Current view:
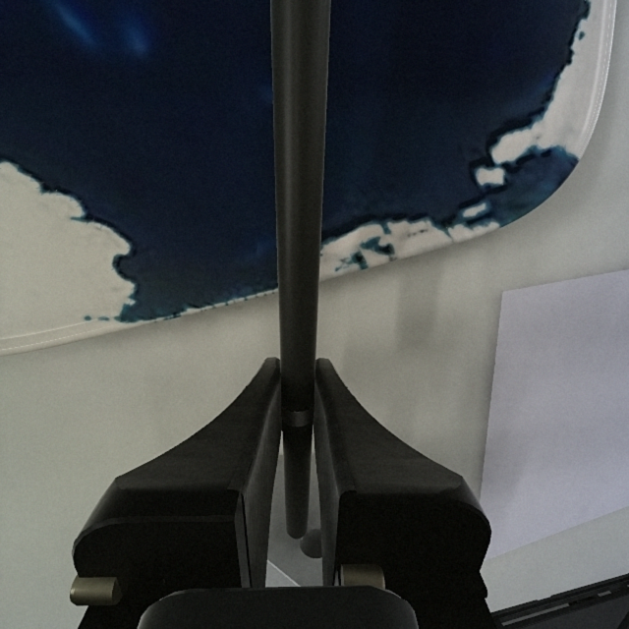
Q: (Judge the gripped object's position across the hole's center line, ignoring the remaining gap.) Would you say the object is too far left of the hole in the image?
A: Yes
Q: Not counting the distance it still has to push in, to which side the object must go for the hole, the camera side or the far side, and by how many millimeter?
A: To the camera side, 1.3 mm.
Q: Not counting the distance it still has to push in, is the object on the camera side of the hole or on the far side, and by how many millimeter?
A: On the far side, 1.3 mm.
